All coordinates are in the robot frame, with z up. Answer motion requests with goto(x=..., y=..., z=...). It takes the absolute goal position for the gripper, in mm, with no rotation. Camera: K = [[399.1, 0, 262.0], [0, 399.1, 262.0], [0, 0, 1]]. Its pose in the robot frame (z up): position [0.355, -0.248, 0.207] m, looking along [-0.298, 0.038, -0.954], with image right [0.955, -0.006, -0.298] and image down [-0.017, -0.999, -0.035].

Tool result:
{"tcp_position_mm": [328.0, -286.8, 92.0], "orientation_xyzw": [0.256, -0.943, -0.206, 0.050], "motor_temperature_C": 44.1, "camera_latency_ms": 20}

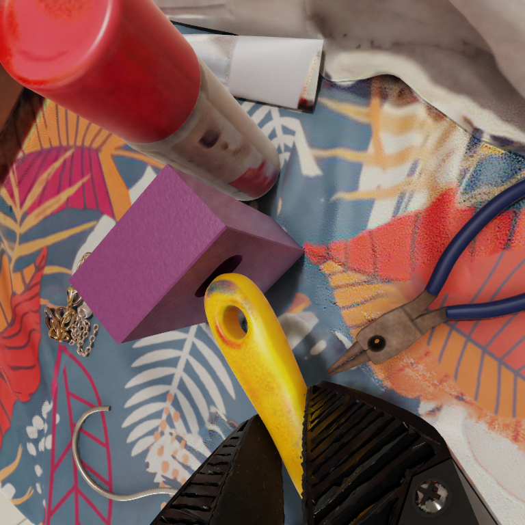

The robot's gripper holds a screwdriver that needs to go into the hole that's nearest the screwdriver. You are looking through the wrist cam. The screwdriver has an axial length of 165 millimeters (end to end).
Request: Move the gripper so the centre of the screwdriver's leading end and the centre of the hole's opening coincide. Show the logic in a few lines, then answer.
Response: Now at [328.0, -286.8, 92.0]
Move by [-4.3, -0.3, -9.7]
x: 328.0 - 4.3 = 323.7
y: -286.8 - 0.3 = -287.1
z: 92.0 - 9.7 = 82.3
So: goto(x=323.7, y=-287.1, z=82.3)
